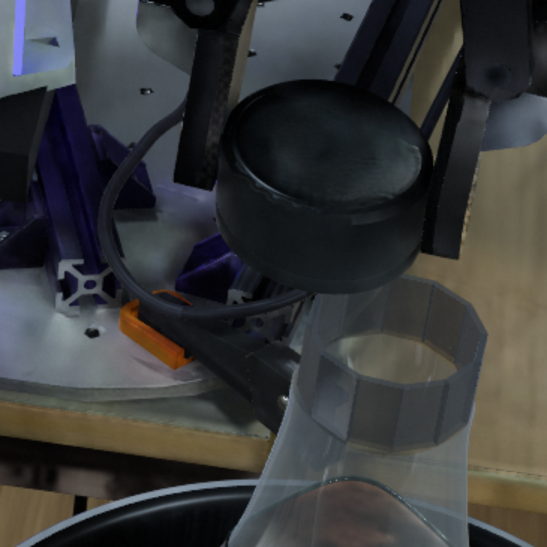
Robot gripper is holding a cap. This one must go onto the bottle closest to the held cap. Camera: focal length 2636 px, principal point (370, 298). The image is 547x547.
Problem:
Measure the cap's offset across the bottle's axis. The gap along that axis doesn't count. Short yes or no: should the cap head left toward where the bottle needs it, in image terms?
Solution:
No
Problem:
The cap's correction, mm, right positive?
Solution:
17.8 mm
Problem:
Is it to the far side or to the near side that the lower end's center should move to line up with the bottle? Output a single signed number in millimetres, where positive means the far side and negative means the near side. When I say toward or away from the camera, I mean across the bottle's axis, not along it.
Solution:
-5.0
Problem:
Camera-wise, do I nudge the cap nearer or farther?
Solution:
nearer
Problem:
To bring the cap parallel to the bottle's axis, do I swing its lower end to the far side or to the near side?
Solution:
Near side
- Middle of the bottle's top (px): (397, 328)
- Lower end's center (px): (318, 223)
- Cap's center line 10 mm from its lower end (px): (324, 182)
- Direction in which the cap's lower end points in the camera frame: [-0.13, 0.72, 0.68]
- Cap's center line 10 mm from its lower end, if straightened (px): (324, 180)
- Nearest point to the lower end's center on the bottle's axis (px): (410, 255)
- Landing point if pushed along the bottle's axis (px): (307, 296)
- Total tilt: 4°
